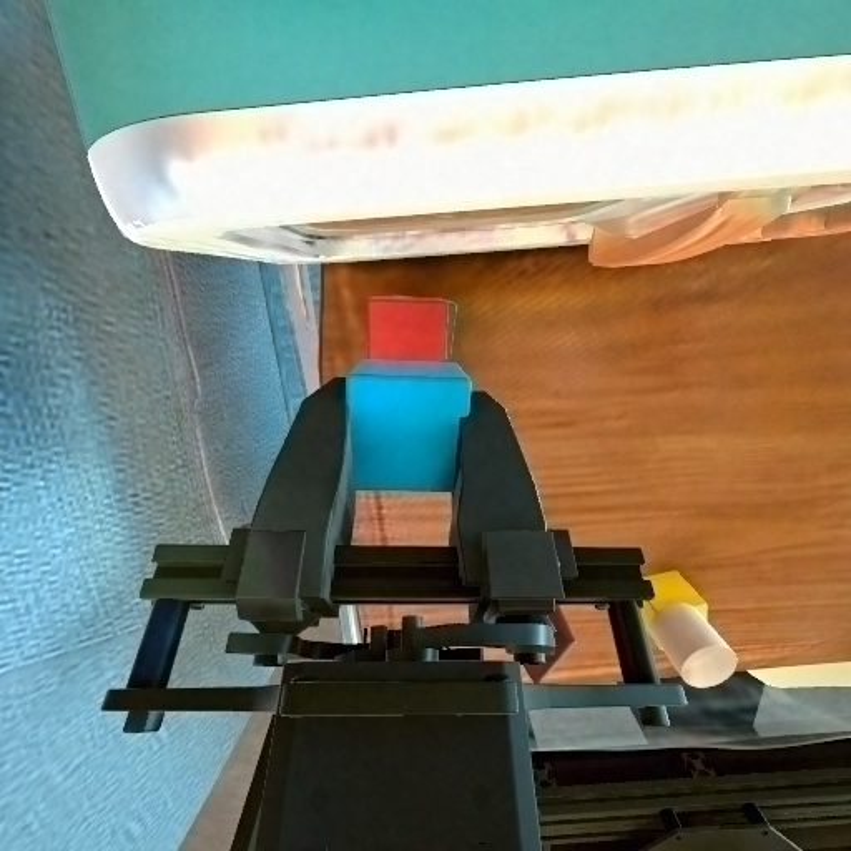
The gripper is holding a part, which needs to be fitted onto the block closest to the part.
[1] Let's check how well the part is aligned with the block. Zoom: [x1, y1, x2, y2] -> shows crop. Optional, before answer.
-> [240, 220, 510, 490]
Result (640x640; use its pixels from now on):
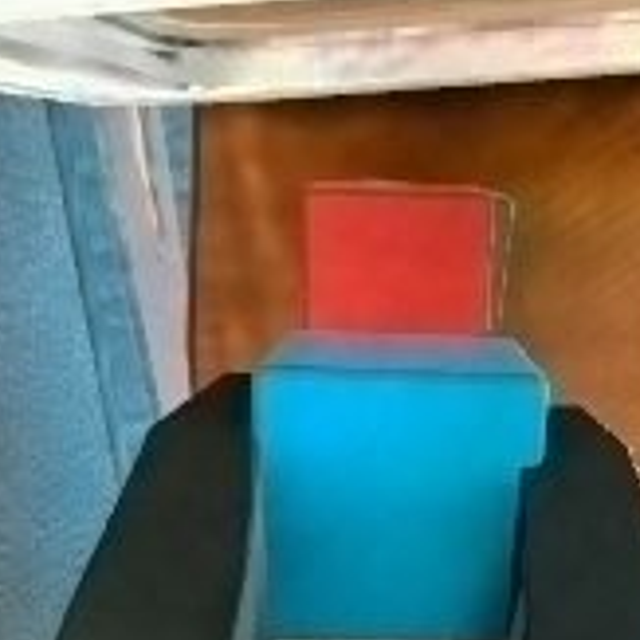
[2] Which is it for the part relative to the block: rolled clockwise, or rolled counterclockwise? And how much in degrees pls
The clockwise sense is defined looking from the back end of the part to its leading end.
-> 1.2 degrees clockwise
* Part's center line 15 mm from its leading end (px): [397, 477]
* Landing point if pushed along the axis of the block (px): [398, 386]
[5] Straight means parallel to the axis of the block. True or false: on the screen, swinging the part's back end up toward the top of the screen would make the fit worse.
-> True
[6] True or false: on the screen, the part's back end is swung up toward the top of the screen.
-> True
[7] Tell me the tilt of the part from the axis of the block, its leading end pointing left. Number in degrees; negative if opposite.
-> -0.1
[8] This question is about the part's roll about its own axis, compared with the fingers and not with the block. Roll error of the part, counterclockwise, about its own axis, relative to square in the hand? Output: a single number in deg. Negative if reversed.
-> -0.6
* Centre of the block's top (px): [396, 384]
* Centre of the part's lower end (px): [398, 446]
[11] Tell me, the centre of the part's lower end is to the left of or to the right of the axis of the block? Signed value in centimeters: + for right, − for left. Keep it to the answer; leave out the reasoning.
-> 0.04
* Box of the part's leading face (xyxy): [284, 329, 517, 555]
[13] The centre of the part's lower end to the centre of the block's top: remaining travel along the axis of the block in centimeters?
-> Can't tell exactly when looking along the axis: roughly 3.00 to 4.60 cm. A side view would settle it.
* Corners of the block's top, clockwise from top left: [298, 189], [495, 193], [480, 555], [307, 554]
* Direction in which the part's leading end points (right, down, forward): [-0.04, -0.28, 0.96]
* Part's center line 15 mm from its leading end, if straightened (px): [397, 484]
